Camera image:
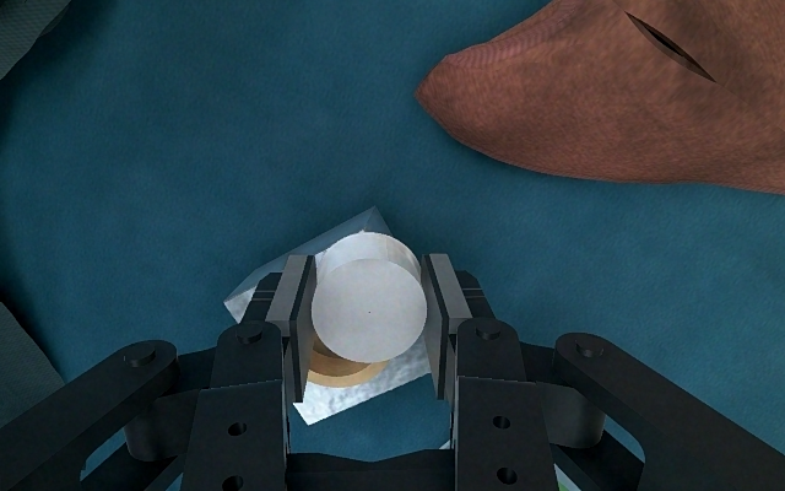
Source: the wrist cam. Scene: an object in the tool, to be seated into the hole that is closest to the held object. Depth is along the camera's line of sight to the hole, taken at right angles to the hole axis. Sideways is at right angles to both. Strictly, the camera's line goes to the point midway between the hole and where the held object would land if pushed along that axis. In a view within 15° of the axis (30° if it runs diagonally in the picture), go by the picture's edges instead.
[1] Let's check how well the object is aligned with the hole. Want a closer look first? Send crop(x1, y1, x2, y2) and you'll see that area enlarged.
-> crop(200, 120, 550, 470)
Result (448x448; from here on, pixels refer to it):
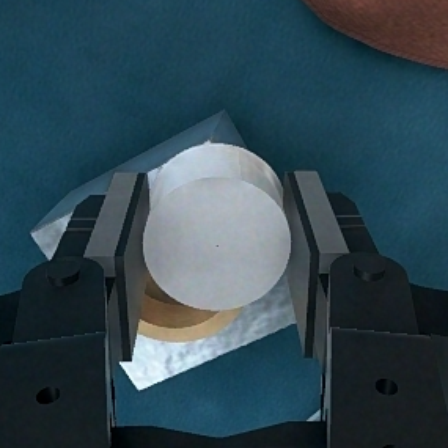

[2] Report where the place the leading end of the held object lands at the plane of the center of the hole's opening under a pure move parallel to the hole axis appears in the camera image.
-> (219, 206)

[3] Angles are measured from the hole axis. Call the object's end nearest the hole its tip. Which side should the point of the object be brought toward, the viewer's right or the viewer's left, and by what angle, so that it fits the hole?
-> The viewer's right, 7°

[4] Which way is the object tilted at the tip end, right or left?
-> Left

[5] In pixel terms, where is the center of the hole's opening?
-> (168, 268)

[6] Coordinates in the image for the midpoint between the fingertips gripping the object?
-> (216, 223)

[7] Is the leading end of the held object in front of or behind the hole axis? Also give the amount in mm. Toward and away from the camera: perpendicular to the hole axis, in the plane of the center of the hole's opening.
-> 20.2 mm in front

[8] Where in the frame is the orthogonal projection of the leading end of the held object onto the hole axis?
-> (166, 274)

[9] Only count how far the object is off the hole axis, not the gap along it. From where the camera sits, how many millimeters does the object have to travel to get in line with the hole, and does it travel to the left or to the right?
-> 6.0 mm, to the left

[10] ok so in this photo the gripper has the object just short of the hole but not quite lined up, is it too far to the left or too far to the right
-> too far to the right

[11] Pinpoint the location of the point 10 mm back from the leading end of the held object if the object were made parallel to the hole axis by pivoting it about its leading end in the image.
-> (212, 228)

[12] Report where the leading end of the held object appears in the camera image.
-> (217, 211)
